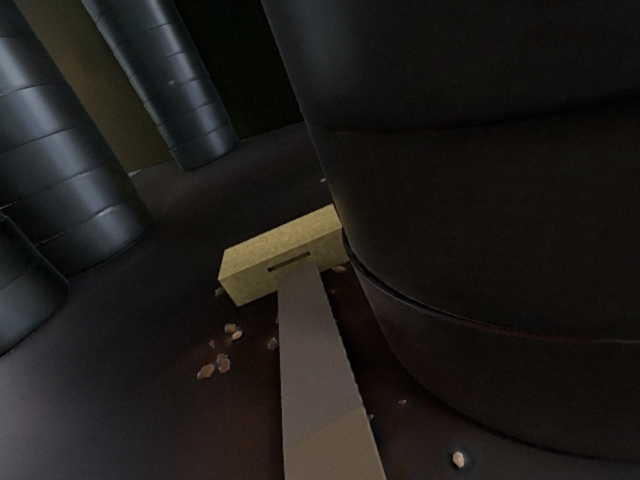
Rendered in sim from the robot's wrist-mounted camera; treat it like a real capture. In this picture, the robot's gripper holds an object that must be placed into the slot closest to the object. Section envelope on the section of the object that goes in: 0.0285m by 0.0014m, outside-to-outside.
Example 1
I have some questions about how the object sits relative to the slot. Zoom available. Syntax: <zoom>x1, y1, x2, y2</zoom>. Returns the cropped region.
<zoom>200, 220, 460, 480</zoom>
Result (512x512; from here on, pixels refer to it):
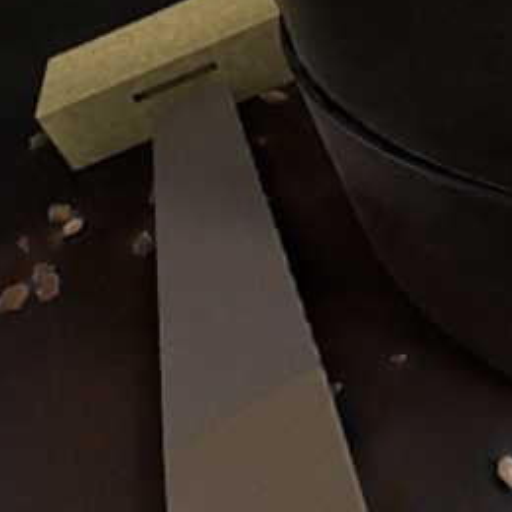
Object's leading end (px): [188, 98]
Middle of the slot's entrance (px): [174, 82]
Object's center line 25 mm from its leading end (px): [195, 136]
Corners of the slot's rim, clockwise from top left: [131, 96], [214, 60], [218, 68], [135, 103]
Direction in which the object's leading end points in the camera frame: [-0.15, -0.36, 0.92]
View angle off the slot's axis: 32°
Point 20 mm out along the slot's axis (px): [178, 117]
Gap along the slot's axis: 5.6 mm
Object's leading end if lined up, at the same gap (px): [175, 91]
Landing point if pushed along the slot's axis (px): [187, 89]
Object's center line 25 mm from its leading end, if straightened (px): [194, 145]
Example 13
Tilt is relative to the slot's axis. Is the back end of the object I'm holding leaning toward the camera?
Yes.
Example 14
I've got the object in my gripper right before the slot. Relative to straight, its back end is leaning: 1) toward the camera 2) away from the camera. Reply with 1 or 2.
1
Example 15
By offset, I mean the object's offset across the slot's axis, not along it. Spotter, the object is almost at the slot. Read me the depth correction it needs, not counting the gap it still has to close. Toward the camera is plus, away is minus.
+3.4 mm
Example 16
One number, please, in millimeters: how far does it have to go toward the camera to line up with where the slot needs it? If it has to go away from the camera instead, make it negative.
+3.4 mm
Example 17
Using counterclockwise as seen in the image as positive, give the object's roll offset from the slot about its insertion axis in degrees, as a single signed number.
8
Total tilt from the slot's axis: 7°
